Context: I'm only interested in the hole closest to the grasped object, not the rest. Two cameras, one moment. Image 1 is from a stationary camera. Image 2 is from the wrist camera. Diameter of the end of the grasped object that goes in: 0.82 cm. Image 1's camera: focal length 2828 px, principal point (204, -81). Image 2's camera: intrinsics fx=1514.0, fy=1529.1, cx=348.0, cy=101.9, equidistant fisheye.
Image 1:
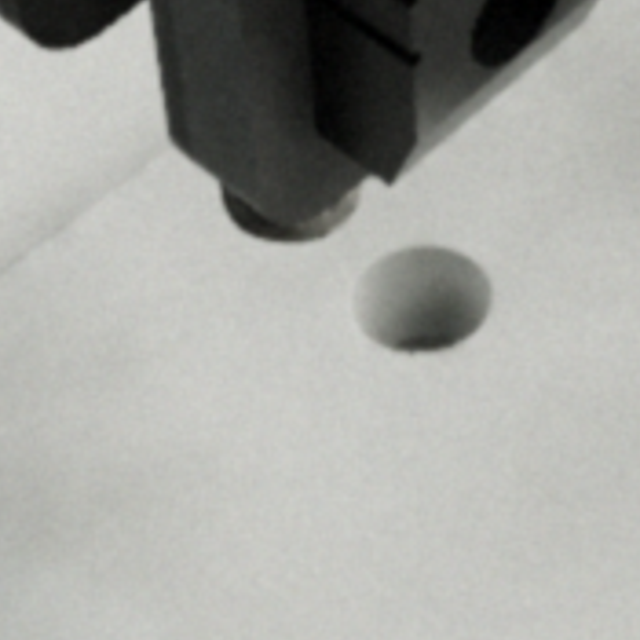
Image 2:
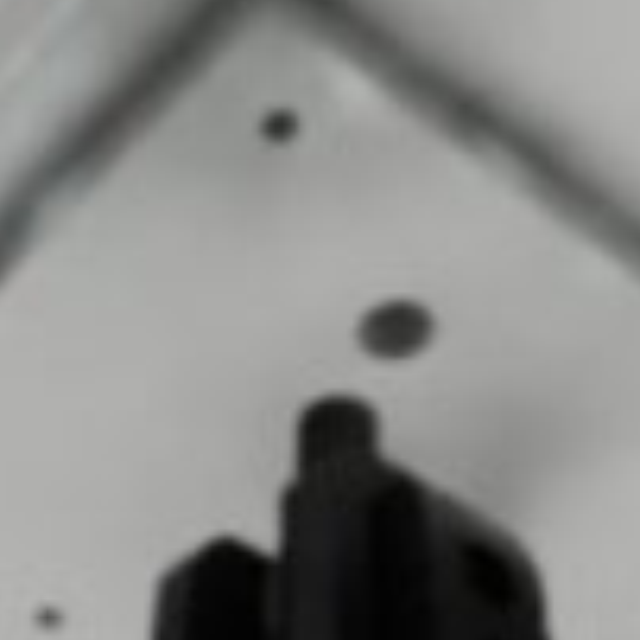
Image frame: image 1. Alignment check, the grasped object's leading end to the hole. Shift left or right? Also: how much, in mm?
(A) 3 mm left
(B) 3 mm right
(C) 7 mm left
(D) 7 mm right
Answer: D
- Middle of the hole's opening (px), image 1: (420, 297)
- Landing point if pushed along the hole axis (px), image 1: (322, 401)
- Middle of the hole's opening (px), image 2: (395, 331)
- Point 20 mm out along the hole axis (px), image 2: (418, 460)
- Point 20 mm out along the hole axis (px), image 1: (397, 76)
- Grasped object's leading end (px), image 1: (292, 193)
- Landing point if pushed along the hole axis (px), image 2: (322, 296)

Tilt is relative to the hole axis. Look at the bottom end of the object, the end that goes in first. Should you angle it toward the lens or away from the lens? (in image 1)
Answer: toward

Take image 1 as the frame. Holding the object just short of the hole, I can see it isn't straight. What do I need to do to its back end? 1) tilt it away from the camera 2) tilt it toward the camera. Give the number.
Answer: 1
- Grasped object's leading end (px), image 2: (337, 420)

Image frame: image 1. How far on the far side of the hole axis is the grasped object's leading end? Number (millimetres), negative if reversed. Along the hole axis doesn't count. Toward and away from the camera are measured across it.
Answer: -8
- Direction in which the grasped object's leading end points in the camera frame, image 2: [0.00, -0.58, 0.81]

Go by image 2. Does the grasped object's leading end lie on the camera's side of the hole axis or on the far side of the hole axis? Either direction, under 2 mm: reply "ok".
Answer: Camera's side

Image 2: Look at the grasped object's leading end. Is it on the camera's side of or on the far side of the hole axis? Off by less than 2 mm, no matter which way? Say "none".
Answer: Camera's side

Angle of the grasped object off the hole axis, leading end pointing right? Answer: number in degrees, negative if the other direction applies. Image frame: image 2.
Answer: 6
